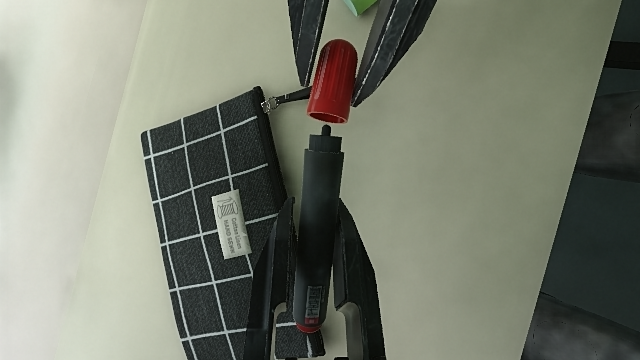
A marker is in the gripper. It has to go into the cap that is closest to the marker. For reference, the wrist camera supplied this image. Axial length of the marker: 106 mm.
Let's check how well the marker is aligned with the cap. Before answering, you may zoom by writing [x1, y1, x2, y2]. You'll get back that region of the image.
[230, 80, 410, 260]
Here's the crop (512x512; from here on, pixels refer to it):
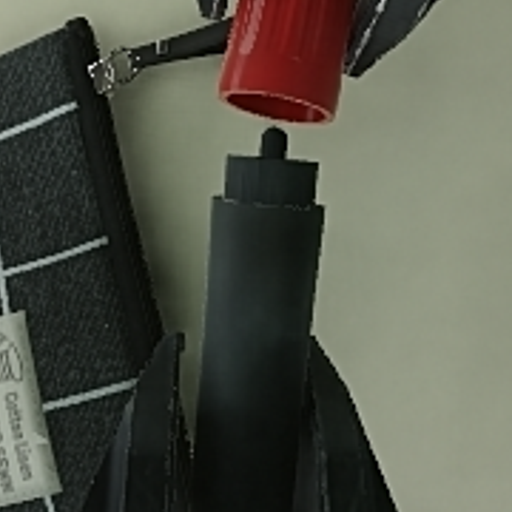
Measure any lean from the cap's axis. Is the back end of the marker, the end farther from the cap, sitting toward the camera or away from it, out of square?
Away from it
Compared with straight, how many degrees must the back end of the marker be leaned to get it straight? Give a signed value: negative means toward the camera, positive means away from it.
-10°
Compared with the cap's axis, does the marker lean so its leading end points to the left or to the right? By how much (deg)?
Left, 6°
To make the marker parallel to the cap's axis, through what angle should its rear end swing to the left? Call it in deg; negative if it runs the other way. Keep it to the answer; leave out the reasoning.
6
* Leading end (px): (275, 126)
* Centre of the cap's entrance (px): (275, 108)
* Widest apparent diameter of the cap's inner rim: 102 px
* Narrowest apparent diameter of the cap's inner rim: 22 px
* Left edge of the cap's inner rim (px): (225, 98)
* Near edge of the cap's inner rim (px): (278, 96)
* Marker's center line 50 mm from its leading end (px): (248, 416)
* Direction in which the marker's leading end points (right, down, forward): [0.09, -0.98, -0.19]
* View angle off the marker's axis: 89°
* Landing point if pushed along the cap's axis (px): (278, 108)
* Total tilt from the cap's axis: 12°
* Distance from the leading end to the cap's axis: 0.5 mm
